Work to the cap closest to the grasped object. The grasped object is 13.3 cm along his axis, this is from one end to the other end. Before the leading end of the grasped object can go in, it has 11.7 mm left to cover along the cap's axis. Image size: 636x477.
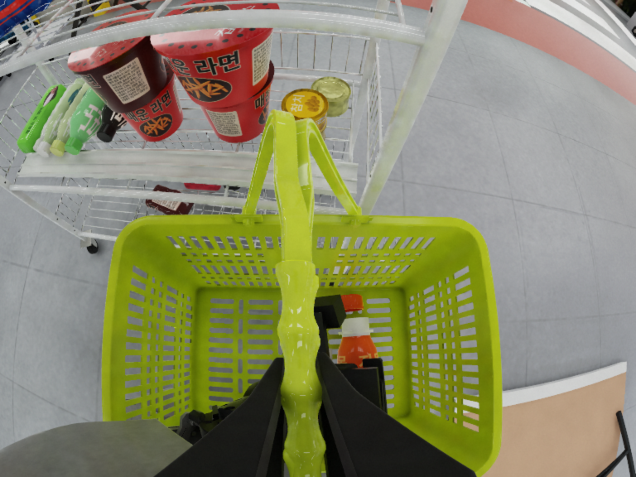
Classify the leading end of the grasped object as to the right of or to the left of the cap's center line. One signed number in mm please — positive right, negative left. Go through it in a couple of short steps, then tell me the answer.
Leading end at (354, 318), cap at (348, 310)
Gap along the axis ≈ 11.7 mm
Pushed straight in, it lands at (354, 309)
Its miss has a component of 5.7 px right
Scale that way ≈ 0.79 px/mm
Offset = 5.7 / 0.79 = 7.2 mm
So: 7.2
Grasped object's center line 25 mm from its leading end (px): (356, 338)
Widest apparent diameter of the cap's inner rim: 28 px
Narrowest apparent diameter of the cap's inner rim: 3 px
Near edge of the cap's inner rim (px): (348, 309)
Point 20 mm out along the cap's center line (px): (349, 326)
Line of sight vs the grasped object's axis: 86°
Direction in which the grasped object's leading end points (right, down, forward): [-0.05, -0.94, 0.33]
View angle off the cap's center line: 84°
